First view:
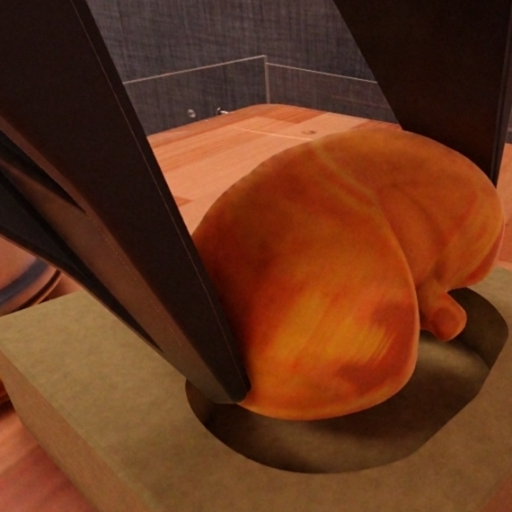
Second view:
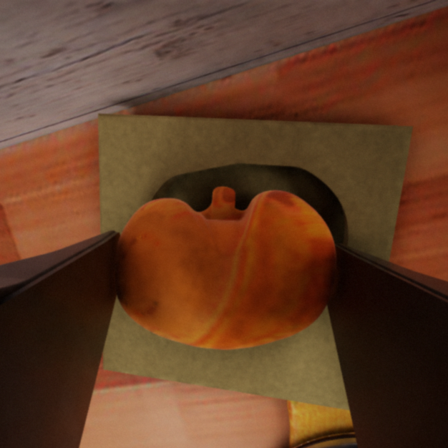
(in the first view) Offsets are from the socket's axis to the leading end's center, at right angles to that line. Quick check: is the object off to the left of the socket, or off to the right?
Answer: It's off to the left.

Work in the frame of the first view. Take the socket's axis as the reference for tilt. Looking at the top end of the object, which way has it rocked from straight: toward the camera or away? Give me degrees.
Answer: Toward the camera, 13°

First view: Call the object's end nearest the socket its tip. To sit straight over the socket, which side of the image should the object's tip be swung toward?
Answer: Left

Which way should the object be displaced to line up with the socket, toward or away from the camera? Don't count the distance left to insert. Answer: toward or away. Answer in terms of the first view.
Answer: toward

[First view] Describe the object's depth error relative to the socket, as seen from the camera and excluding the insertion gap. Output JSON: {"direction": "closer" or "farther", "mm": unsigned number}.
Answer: {"direction": "farther", "mm": 6}
